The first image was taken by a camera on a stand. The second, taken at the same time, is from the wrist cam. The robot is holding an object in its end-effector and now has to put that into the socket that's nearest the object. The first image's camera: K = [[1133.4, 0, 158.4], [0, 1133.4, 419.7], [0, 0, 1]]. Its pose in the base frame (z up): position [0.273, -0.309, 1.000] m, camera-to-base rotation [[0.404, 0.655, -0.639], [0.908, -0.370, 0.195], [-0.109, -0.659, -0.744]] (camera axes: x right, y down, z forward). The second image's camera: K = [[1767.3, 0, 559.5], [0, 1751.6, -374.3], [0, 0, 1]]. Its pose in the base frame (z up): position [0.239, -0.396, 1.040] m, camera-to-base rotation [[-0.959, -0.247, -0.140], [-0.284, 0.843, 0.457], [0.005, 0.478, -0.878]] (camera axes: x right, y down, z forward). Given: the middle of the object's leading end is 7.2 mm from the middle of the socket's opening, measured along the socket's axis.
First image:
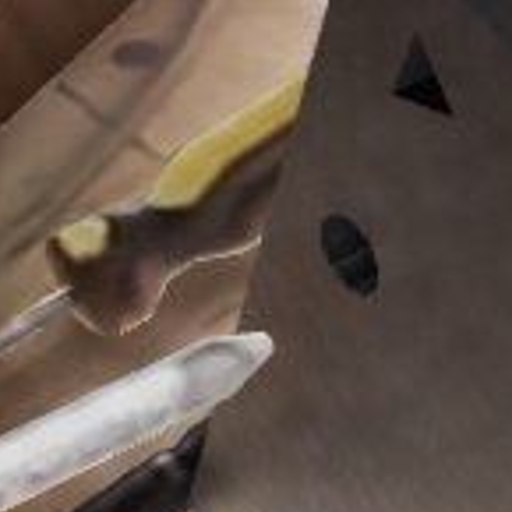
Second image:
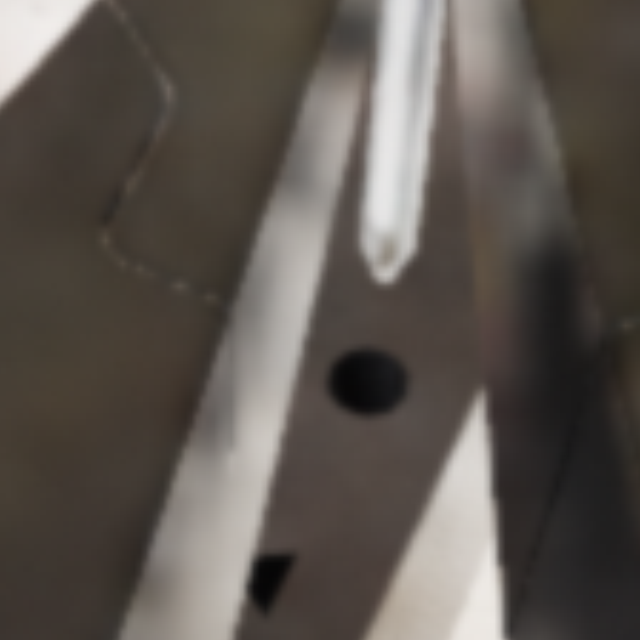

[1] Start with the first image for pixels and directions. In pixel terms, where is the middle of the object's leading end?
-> (267, 343)
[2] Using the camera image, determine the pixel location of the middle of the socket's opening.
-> (348, 254)
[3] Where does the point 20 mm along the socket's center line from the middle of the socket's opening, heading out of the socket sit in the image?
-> (109, 383)
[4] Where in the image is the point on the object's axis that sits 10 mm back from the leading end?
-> (149, 399)
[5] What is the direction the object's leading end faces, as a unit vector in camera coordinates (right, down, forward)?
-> [0.84, -0.41, 0.35]
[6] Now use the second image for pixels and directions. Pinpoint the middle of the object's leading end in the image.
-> (383, 273)
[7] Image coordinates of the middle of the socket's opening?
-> (368, 381)
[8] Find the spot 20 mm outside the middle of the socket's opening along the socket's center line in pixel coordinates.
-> (389, 202)
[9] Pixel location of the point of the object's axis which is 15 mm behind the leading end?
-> (400, 148)
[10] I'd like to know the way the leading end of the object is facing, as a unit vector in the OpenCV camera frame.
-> [-0.14, 0.83, 0.54]
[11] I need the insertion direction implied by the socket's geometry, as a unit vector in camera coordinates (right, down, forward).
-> [-0.13, 0.87, 0.47]
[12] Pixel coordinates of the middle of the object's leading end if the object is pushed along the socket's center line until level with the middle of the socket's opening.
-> (376, 334)
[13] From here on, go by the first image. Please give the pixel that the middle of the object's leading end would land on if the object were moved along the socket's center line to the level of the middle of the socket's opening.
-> (345, 300)
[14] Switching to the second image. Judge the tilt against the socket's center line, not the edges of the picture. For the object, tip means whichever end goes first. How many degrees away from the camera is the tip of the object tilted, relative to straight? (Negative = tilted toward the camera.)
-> 4.6°
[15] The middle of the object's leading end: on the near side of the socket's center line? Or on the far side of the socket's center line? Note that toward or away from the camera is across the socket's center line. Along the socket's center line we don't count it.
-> Far side
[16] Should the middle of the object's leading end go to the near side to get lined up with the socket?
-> Yes
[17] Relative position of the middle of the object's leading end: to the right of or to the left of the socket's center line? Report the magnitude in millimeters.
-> 0.2 mm right
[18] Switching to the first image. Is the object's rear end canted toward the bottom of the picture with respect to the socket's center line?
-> No
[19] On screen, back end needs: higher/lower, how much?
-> Lower, 3.3°
